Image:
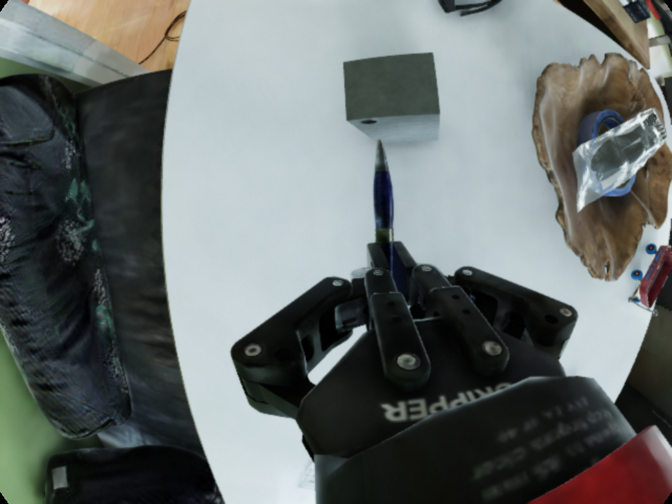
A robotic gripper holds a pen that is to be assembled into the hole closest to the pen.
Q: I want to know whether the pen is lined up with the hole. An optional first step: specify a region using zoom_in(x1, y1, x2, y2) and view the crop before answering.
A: zoom_in(320, 100, 430, 210)
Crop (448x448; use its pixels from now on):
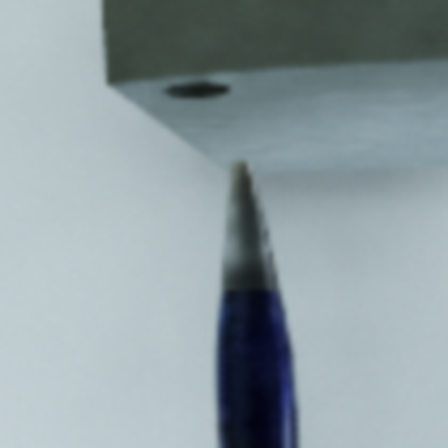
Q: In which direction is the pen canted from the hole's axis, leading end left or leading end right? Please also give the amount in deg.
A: 1 deg left
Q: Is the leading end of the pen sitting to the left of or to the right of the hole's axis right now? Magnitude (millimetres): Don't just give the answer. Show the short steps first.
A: Leading end at (240, 161), hole at (197, 90)
Gap along the axis ≈ 10.4 mm
Pushed straight in, it lands at (236, 91)
Its miss has a component of 39.6 px right
Scale that way ≈ 7.09 px/mm
Offset = 39.6 / 7.09 = 5.6 mm
Answer: 5.6 mm right
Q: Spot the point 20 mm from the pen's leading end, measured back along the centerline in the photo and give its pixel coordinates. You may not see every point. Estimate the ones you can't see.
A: (250, 299)
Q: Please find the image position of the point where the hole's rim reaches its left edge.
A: (163, 92)
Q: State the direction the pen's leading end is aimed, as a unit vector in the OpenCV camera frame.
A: [-0.06, -0.99, -0.15]
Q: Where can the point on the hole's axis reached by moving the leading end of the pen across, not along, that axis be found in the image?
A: (201, 161)
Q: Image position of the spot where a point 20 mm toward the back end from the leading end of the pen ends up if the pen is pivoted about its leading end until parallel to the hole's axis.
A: (247, 300)
